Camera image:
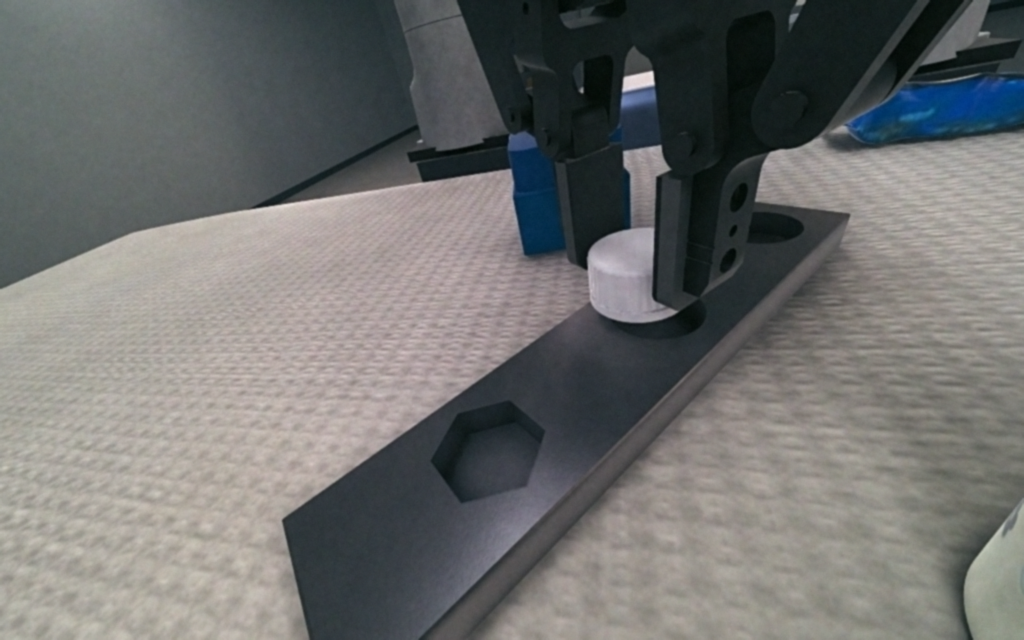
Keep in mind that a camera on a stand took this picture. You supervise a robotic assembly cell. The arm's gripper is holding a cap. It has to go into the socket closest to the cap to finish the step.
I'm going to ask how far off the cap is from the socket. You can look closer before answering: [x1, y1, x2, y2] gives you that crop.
[520, 160, 730, 370]
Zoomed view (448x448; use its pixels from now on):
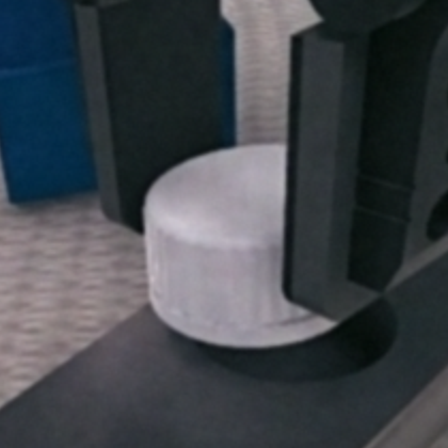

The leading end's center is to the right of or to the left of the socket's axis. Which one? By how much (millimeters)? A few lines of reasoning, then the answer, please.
Leading end at (251, 287), socket at (289, 319)
Gap along the axis ≈ 9.5 mm
Pushed straight in, it lands at (251, 334)
Its miss has a component of 38.1 px to the left
Scale that way ≈ 6.29 px/mm
Offset = 38.1 / 6.29 = 6.1 mm
Final answer: Left, 6.1 mm

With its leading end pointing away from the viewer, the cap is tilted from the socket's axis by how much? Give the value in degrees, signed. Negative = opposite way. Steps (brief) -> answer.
If it were straight, the cap would be seen about 56° from end-on
It's seen about 56° from end-on
Its tail end leans 56 - 56 = 0°
Final answer: 0

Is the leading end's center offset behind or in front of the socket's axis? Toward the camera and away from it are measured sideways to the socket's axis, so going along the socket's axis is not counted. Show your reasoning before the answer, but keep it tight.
Leading end at (251, 287), socket at (289, 319)
Gap along the axis ≈ 9.5 mm
Pushed straight in, it lands at (251, 334)
Its miss has a component of 14.9 px toward the viewer
Scale that way ≈ 3.54 px/mm
Offset = 14.9 / 3.54 = 4.2 mm
Final answer: In front
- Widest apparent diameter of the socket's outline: 208 px
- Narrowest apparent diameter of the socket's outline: 115 px
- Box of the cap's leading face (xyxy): [150, 236, 360, 348]
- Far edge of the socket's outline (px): (288, 267)
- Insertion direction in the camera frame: [0.20, 0.79, 0.58]
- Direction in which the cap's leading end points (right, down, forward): [0.21, 0.79, 0.57]
